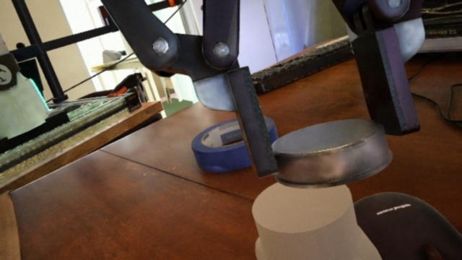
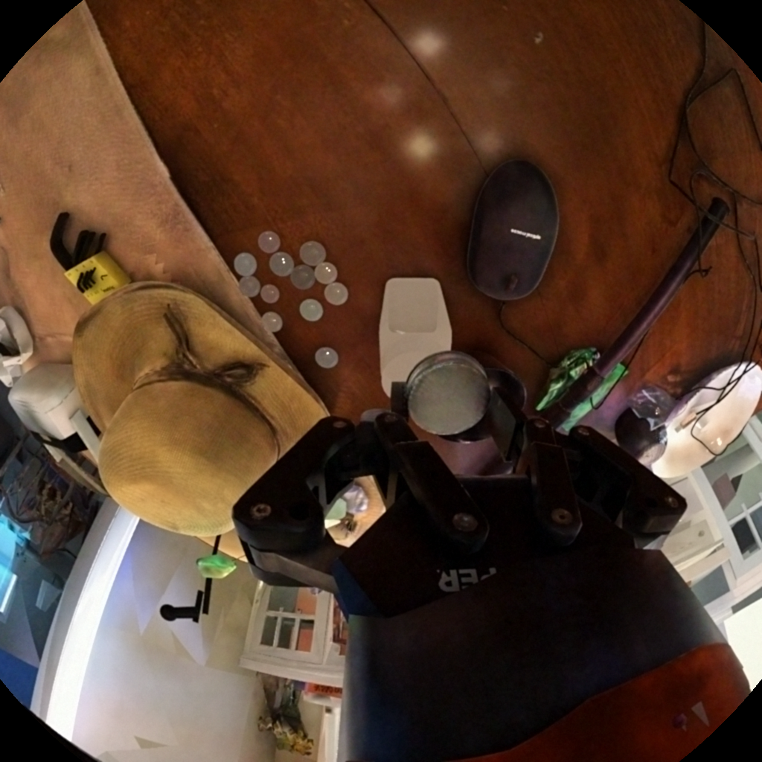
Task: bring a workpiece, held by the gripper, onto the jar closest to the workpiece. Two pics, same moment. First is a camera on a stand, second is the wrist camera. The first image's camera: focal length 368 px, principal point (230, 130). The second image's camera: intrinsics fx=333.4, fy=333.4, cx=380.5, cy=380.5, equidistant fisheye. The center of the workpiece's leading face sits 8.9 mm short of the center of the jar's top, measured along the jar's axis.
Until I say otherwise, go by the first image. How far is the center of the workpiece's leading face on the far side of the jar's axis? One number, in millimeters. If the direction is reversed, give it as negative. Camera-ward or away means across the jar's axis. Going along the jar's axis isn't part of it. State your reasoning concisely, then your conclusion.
The first image: leading end at (331, 164), jar at (299, 200)
The second image: leading end at (446, 389), jar at (416, 380)
Let g be the gap along the axis, d the offset away from the first image's camera, and s the offset to the right in the first image
s ≈ 14.2 mm
In the first image it looks 10.5 mm out along the axis: 0.84 g + 0.53 d - 0.03 s = 10.5
In the second image it looks 5.0 mm out along the axis: 0.63 g - 0.72 d + 0.29 s = 5.0
Solving: g = 8.9 mm, d = 6.5 mm
So: +6.5
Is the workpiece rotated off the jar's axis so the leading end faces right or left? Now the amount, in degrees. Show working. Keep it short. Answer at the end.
Leading end at (331, 164)
10 mm back along its center line: (325, 140)
If it were straight, that would be at (326, 141)
The difference has a component of 0.4 px left
At about 2.76 px/mm, that's 0.4 / 2.76 = 0.1 mm
Its tail end leans asin(0.1 / 10) = 1° that way, so its leading end points right
So: right, 1°
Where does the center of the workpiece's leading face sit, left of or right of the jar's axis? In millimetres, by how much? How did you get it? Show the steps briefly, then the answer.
Leading end at (331, 164), jar at (299, 200)
Gap along the axis ≈ 8.9 mm
Pushed straight on, it lands at (335, 185)
Its miss has a component of 37.8 px right
Scale that way ≈ 2.66 px/mm
Offset = 37.8 / 2.66 = 14.2 mm
So: right, 14.2 mm
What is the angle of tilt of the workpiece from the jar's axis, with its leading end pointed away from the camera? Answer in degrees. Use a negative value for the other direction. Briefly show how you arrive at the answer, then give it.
If it were straight, the workpiece would be seen about 62° from end-on
It's seen about 71° from end-on
Its tail end leans 71 - 62 = 9° farther from the camera, so its leading end points closer to the camera
So: -9
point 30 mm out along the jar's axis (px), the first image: (282, 128)
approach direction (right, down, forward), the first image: [0.26, 0.91, 0.33]
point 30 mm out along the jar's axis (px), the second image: (417, 420)
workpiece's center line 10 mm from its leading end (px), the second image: (449, 399)
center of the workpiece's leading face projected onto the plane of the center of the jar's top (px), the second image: (444, 378)
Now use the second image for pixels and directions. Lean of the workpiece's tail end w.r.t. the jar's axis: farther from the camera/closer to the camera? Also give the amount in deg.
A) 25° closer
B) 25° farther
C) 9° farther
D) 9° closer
D
